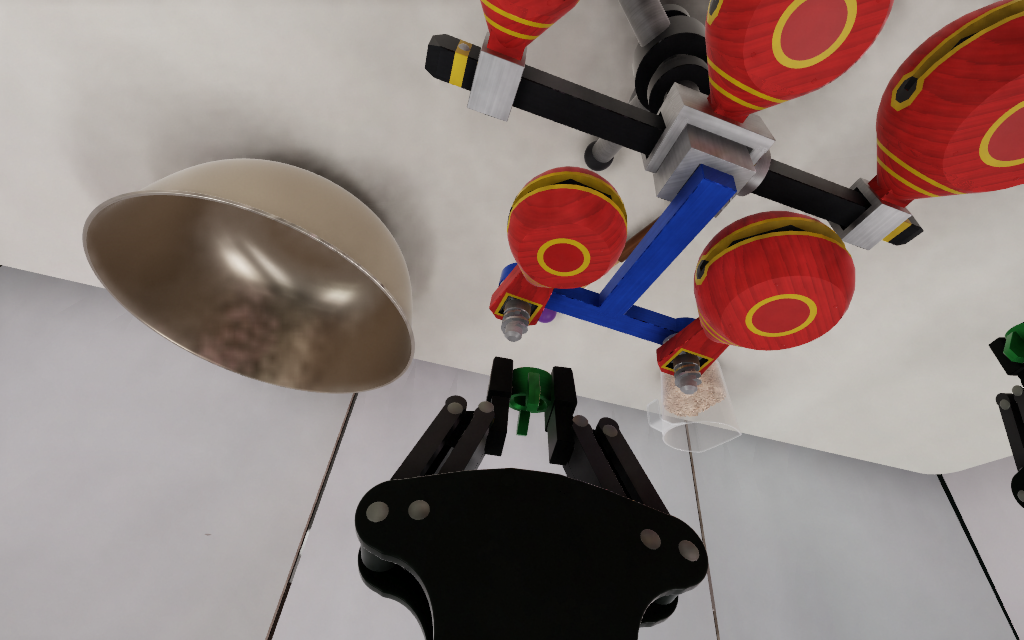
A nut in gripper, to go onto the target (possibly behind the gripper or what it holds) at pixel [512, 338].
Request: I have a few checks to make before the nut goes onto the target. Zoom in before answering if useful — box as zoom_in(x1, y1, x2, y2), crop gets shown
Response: zoom_in(460, 310, 600, 450)
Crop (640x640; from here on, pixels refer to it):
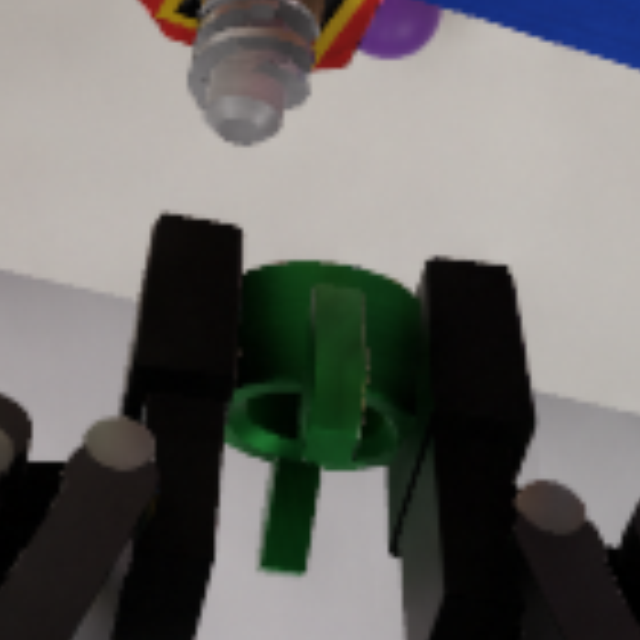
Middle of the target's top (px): (242, 131)
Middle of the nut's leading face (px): (324, 308)
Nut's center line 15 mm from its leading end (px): (307, 474)
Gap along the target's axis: 14 mm
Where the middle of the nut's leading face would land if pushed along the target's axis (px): (337, 174)
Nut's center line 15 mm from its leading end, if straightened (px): (309, 469)
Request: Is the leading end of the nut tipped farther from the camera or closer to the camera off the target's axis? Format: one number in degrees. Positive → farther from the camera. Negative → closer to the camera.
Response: -4
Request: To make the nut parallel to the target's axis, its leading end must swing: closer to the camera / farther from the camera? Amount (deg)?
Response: Farther, 4°
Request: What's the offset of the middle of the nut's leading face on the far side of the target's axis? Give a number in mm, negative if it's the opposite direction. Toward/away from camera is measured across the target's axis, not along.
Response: 5
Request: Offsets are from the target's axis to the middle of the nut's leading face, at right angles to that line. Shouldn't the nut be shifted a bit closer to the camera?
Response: Yes
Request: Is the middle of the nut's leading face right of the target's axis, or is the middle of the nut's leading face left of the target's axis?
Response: Right
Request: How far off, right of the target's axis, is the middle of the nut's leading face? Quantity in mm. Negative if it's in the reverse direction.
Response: 9
